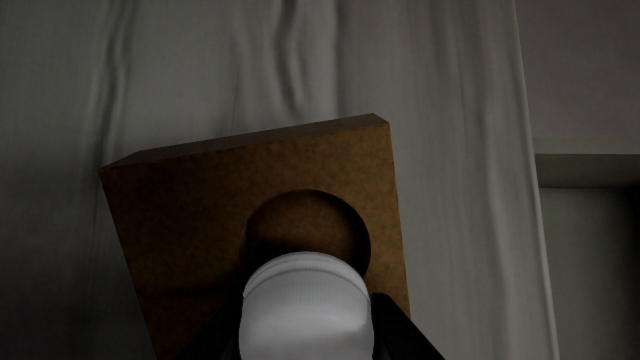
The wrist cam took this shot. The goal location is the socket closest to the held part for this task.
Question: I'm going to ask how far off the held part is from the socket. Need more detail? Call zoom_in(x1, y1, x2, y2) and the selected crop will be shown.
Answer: zoom_in(170, 60, 470, 360)
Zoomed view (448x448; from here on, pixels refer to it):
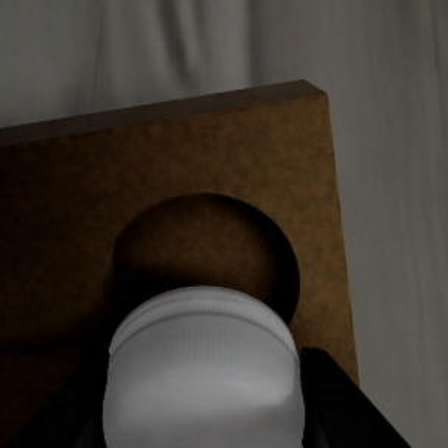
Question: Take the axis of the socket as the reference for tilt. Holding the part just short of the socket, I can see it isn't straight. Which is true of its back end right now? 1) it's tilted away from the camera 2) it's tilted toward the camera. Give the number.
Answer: 1
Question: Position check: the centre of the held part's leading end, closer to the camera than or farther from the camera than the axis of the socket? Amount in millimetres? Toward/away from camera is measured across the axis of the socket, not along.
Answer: Farther, 10.1 mm
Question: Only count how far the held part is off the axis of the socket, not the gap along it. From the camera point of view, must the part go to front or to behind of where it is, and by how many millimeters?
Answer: To front, 10.1 mm
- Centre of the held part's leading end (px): (202, 363)
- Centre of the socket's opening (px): (202, 287)
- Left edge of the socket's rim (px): (102, 286)
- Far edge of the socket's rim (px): (200, 374)
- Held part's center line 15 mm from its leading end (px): (202, 433)
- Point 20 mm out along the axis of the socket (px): (201, 345)
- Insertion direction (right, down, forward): [-0.03, -0.26, 0.97]
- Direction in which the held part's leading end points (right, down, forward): [-0.03, -0.41, 0.91]
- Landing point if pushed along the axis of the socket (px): (203, 337)
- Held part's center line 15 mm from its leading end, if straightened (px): (202, 420)
